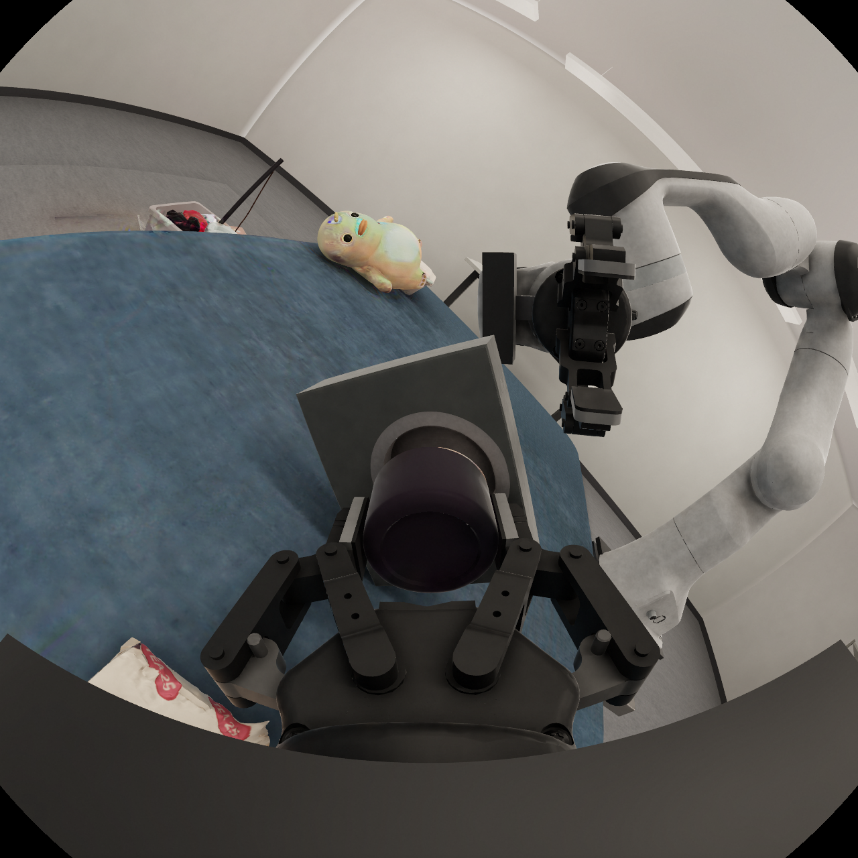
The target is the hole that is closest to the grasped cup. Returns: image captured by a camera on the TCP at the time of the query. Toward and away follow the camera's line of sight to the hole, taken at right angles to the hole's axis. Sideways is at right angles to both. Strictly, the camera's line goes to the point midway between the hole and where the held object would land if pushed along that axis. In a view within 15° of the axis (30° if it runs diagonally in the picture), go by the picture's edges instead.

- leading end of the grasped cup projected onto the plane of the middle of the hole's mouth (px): (436, 487)
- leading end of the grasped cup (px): (431, 497)

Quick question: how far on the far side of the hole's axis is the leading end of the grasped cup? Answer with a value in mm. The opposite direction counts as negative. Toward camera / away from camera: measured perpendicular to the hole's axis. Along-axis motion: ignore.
+4.1

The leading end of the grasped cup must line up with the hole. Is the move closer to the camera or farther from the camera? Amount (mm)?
4.1 mm closer
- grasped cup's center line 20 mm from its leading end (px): (431, 520)
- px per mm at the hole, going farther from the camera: 1.6
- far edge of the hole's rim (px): (417, 520)
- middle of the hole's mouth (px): (437, 480)

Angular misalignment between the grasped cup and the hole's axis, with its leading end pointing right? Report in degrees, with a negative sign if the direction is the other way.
-14

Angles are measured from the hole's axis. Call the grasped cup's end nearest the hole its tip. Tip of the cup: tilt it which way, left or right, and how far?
14° to the right
